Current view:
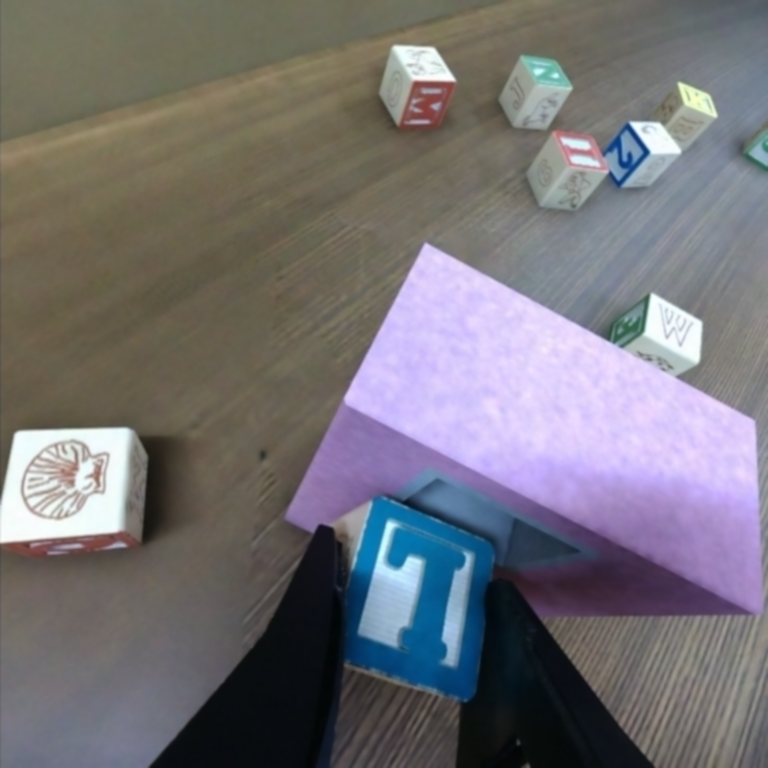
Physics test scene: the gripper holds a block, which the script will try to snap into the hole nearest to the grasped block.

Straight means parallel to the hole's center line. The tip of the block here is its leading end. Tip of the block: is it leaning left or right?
Left.
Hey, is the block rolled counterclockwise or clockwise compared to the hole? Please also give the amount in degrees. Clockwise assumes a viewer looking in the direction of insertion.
Clockwise, 7°
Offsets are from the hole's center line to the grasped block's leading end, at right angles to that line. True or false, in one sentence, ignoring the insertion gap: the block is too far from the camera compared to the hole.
True, it is too far from the camera.
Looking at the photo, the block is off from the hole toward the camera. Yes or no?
No
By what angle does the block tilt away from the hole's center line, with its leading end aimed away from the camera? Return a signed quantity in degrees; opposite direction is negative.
0
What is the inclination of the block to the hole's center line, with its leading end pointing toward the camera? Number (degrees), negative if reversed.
0
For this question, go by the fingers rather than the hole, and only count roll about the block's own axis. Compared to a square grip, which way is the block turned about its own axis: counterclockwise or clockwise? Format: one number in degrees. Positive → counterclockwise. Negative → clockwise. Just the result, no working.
-8
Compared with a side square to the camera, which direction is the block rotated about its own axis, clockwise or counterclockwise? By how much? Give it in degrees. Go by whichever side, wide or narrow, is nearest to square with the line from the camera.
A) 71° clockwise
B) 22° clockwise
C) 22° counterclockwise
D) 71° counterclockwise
B
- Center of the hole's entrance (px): (474, 528)
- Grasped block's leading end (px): (406, 529)
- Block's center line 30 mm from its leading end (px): (372, 672)
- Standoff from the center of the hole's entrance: 0.25 cm
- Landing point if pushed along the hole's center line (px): (410, 519)
